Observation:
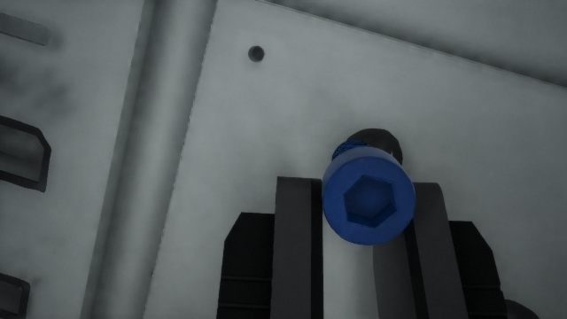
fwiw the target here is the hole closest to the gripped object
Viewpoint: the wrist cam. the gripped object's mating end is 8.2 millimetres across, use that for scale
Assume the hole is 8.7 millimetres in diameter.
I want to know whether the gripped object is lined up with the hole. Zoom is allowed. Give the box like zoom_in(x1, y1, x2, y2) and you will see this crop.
zoom_in(260, 50, 420, 210)
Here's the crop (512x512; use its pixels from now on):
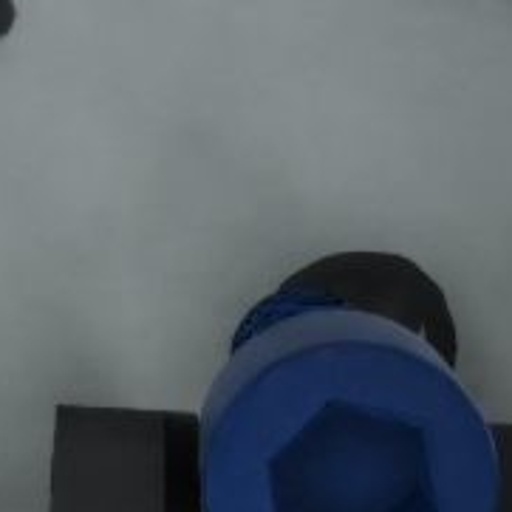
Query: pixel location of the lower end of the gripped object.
(300, 356)
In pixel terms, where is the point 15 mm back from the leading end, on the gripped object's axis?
(319, 414)
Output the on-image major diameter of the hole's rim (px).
138
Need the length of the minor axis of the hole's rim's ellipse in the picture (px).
130
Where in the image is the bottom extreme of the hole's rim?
(355, 413)
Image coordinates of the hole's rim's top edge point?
(360, 280)
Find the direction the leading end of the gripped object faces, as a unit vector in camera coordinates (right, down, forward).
[0.05, -0.19, 0.98]
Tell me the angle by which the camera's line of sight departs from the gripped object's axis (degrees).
12
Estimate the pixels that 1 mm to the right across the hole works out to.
15.5
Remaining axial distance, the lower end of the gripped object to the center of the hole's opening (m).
Can't tell exactly from nearly end-on: probably 0.0100 to 0.0230 m. A side view would help.
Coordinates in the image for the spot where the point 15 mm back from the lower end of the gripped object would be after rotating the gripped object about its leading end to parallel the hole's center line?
(290, 426)
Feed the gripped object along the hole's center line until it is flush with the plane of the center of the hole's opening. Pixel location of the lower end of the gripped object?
(308, 301)
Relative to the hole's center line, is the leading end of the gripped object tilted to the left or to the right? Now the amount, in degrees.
5° left
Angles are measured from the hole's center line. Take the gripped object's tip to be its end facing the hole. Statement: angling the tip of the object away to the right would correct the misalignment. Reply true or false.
true
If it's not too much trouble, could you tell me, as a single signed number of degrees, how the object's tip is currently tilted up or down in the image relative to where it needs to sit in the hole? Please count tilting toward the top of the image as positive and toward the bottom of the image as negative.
-3°
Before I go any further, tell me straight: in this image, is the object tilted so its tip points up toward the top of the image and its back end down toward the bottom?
No
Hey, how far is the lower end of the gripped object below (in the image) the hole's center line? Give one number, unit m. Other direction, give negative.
-0.0030
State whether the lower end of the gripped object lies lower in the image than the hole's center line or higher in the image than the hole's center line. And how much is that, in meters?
0.0030 m higher
